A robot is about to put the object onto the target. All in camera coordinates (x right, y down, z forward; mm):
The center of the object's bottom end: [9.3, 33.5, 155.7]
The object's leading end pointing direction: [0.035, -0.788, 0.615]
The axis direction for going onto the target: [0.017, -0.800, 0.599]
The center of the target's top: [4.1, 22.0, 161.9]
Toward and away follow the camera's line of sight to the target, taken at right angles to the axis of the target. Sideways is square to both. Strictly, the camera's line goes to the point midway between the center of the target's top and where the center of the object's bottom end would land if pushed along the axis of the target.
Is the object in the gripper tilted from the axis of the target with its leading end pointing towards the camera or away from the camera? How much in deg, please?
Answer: Away, 1°
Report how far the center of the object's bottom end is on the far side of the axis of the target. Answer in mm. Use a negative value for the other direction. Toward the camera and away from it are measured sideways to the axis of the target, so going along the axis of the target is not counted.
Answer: 2.1
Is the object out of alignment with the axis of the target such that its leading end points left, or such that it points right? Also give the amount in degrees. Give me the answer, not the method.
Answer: Right, 1°
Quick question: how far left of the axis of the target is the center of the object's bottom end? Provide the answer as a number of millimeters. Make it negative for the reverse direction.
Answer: -5.4
